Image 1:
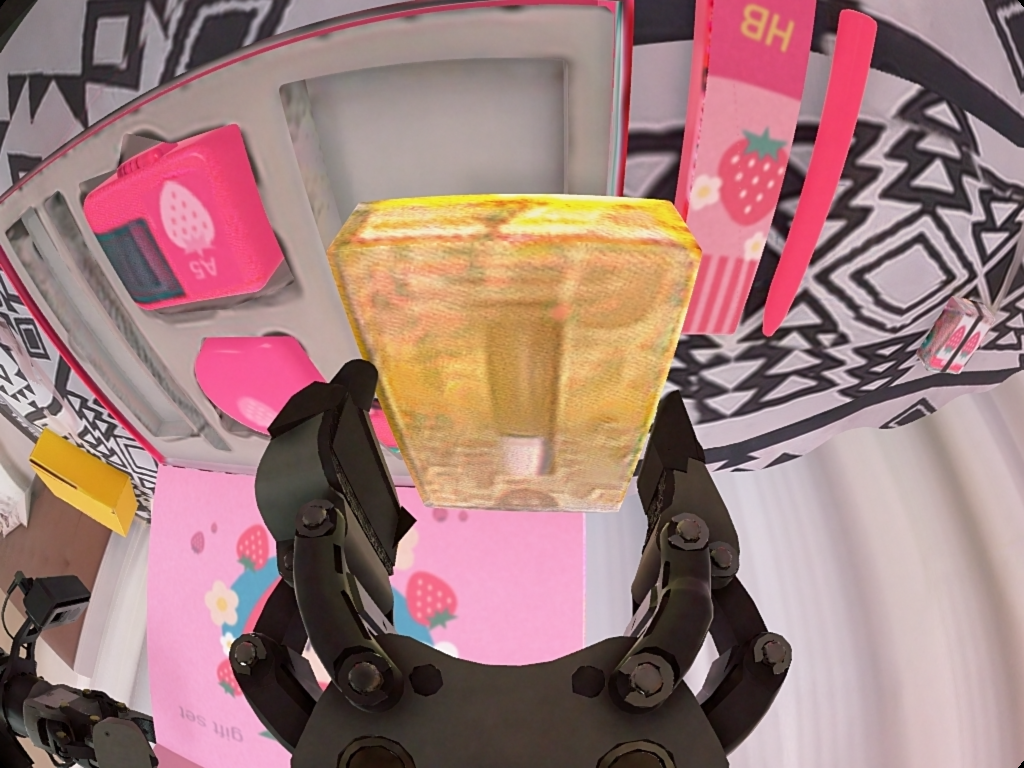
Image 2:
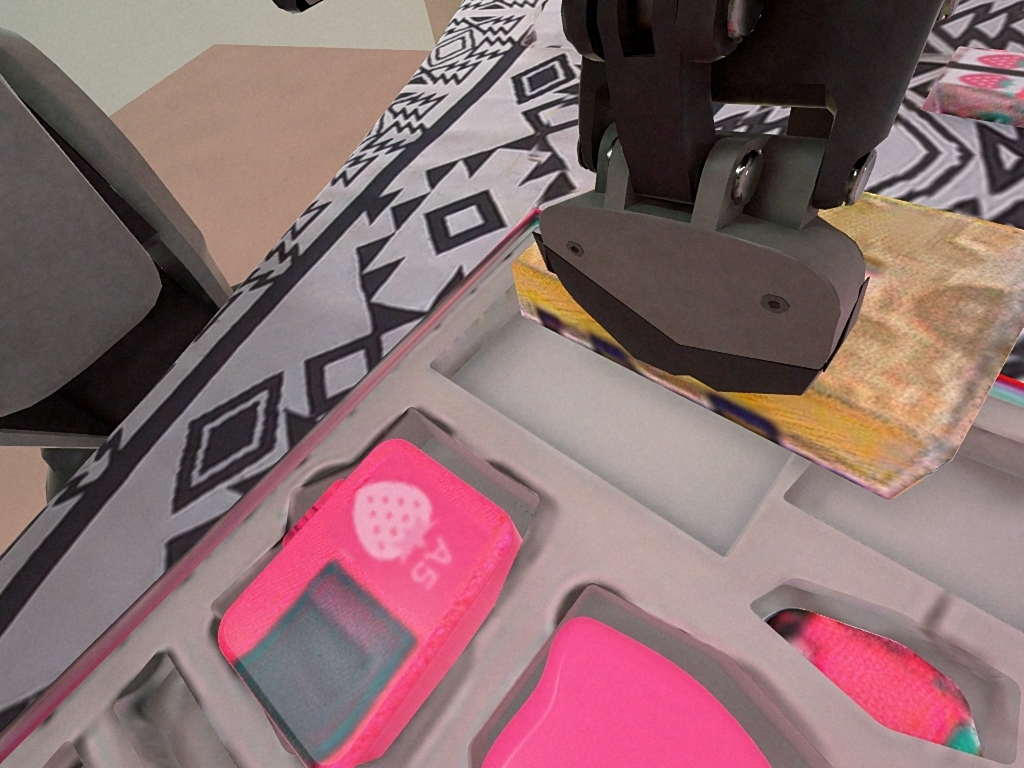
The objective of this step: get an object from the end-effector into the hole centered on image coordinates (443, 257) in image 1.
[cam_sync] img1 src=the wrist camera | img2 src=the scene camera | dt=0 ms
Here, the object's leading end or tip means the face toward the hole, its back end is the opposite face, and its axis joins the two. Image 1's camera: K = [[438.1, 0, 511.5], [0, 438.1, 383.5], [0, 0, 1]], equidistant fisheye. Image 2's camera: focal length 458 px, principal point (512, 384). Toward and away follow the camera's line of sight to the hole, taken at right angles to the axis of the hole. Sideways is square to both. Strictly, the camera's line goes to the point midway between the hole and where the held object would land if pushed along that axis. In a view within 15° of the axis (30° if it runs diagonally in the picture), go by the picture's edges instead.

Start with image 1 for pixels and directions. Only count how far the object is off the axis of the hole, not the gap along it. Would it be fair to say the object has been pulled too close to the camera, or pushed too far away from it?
pushed
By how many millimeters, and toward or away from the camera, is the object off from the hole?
22.7 mm away from the camera.
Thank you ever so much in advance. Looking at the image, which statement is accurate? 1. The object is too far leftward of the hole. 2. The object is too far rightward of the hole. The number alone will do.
2
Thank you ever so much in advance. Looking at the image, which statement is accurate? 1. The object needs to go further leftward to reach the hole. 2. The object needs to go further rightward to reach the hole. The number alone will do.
1
